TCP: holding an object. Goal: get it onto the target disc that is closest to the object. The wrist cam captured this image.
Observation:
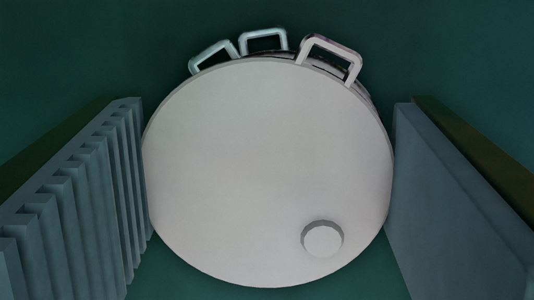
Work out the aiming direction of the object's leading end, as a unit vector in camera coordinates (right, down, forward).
[0.04, -0.41, 0.91]

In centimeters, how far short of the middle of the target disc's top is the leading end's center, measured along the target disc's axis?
Can't tell exactly when looking along the axis: probably 1.20 to 2.30 cm. A side view would settle it.

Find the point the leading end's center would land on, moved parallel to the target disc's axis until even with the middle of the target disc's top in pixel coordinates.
[272, 149]

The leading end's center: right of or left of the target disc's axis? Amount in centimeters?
left, 0.02 cm

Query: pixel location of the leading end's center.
[271, 169]

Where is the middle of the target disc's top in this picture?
[273, 150]

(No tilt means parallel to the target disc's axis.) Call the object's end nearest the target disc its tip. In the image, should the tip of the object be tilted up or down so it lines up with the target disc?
down
